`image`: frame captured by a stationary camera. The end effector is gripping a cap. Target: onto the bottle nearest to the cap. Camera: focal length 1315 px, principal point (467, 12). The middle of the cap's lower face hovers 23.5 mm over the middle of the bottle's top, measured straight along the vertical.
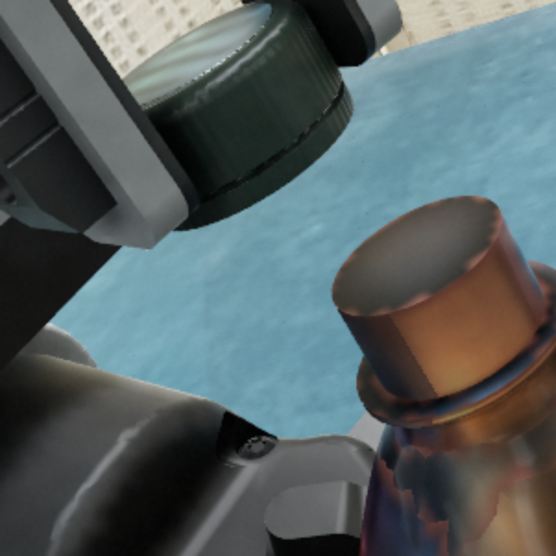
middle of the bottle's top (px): (415, 252)
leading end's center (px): (255, 159)
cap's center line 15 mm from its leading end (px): (192, 60)
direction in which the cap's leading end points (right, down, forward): [0.46, 0.83, 0.30]
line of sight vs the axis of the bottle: 64°
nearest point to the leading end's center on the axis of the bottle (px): (334, 106)
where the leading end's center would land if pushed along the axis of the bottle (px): (341, 307)
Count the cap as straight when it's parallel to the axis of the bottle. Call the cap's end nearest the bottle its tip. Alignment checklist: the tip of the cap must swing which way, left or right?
left
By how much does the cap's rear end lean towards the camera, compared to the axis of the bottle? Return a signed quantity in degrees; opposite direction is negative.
-1
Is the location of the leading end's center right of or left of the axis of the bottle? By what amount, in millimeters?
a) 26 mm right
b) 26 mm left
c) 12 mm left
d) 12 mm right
c
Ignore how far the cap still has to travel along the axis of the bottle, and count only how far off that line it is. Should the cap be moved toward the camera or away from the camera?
away from the camera
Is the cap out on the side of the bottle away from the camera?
No
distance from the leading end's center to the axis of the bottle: 12 mm
